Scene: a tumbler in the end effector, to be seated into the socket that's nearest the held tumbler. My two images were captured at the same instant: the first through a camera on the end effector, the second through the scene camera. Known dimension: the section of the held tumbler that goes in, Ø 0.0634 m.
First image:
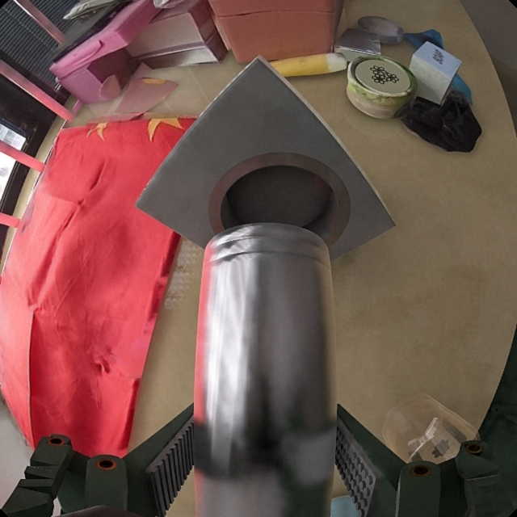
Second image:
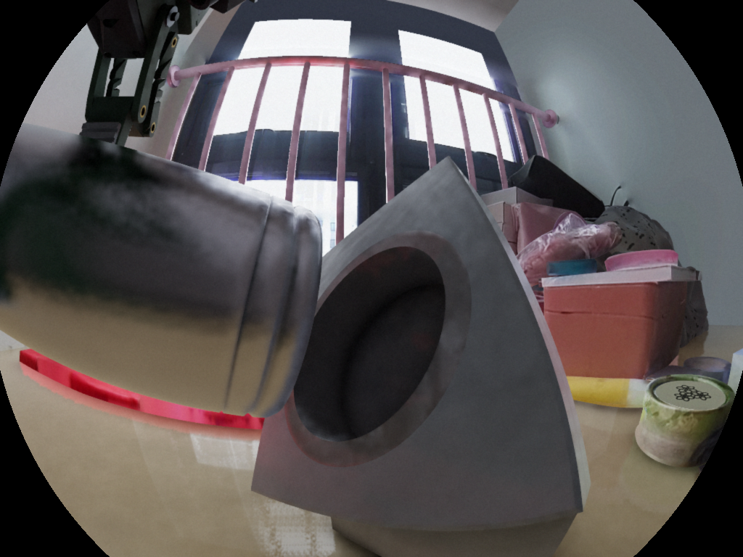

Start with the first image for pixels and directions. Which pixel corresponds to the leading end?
[266, 252]
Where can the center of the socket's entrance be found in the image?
[280, 218]
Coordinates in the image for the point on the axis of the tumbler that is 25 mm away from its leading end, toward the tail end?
[266, 299]
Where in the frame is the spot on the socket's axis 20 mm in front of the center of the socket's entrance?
[281, 243]
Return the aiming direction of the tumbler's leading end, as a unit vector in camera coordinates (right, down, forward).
[0.02, -0.92, 0.40]
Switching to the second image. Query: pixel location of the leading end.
[283, 312]
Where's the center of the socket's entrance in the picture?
[352, 334]
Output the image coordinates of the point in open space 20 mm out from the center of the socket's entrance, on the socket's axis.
[299, 302]
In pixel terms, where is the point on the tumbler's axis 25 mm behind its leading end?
[203, 292]
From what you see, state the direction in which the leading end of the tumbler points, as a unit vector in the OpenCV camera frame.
[0.82, 0.27, 0.50]
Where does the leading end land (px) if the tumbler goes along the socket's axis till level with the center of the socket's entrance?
[334, 341]
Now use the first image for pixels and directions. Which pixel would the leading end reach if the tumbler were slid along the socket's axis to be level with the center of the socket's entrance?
[266, 225]
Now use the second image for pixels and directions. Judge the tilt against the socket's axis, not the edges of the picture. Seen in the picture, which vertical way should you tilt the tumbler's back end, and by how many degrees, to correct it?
Up, 16.9°
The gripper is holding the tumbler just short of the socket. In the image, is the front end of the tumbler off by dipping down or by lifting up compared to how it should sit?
up
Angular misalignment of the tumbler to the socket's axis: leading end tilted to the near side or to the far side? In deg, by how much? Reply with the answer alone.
near side, 1.8°
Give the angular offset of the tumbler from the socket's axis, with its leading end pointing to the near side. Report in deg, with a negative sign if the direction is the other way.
1.8
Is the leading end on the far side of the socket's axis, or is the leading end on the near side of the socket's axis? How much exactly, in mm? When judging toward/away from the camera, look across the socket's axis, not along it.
far side, 8.0 mm
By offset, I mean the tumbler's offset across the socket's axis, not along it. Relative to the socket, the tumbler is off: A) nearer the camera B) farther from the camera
B
